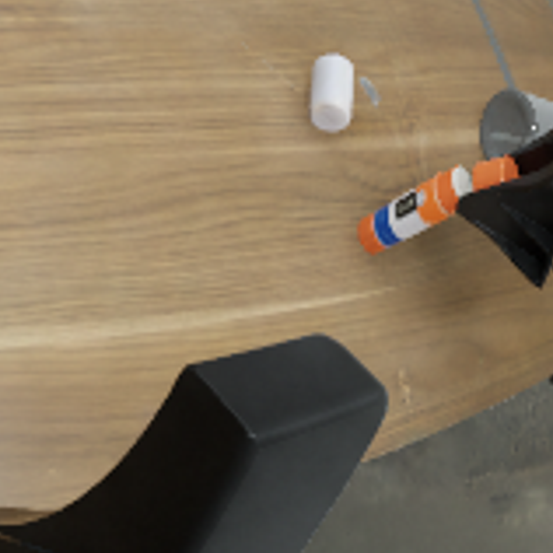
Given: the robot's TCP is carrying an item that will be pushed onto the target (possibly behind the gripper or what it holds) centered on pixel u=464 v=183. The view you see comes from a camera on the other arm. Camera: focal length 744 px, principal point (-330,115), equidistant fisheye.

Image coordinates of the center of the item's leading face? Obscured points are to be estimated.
(481,185)
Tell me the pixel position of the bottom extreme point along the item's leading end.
(485,207)
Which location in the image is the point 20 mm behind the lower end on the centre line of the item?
(506,179)
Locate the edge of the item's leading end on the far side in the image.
(489,180)
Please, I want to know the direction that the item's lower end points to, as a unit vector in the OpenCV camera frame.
[0.01, 0.23, 0.97]
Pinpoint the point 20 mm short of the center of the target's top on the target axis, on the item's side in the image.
(486,170)
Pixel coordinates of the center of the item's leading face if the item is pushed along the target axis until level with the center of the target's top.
(468,193)
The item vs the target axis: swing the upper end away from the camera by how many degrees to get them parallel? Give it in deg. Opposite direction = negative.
-1
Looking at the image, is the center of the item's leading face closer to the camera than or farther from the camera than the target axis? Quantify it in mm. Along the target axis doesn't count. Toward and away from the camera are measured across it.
Unclear from this view: somewhere between 7.0 mm closer and 13.0 mm farther. I'd look again from closer, or from another side.
